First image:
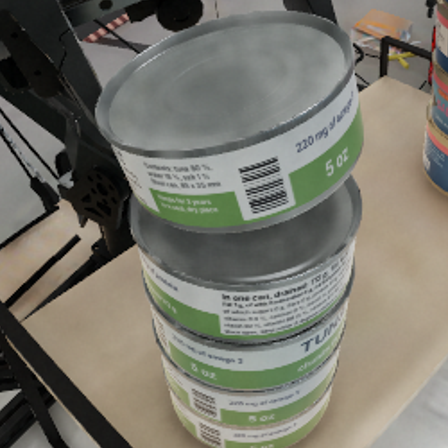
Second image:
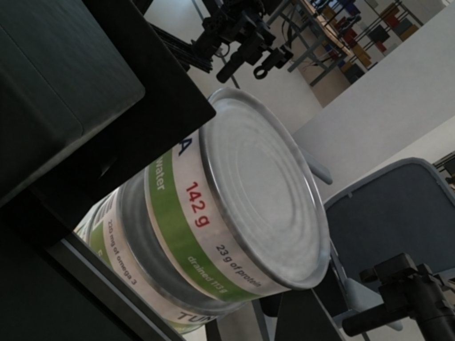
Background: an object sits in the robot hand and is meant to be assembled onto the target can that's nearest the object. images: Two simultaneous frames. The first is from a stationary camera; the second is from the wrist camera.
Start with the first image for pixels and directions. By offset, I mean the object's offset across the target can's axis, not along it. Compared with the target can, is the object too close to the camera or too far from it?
Too far
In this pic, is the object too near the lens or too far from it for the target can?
Too far
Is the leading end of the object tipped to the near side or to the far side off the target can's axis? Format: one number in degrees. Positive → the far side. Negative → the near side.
-1
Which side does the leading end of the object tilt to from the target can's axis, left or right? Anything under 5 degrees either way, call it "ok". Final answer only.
Right
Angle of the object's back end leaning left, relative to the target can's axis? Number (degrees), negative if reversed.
+11
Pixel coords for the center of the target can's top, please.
(244, 197)
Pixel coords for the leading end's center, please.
(247, 154)
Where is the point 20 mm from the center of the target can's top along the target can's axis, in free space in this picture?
(241, 152)
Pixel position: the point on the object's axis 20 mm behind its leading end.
(232, 107)
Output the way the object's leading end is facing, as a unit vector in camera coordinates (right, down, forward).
[0.37, 0.68, 0.63]
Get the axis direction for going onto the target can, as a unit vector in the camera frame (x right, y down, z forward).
[0.19, 0.69, 0.70]
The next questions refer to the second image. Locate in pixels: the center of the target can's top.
(199, 224)
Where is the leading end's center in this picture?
(213, 209)
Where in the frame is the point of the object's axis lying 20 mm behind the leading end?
(248, 193)
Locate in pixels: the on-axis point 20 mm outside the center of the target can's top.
(225, 204)
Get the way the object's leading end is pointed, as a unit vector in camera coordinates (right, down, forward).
[-0.76, 0.40, 0.51]
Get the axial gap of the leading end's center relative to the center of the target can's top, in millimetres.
15.8
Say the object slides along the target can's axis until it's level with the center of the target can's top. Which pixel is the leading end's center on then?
(193, 225)
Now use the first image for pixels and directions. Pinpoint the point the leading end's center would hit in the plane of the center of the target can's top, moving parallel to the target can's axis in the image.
(249, 189)
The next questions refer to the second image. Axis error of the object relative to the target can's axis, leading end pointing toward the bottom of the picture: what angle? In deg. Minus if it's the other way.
-11
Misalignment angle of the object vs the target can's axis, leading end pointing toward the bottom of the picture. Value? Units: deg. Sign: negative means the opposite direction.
-11
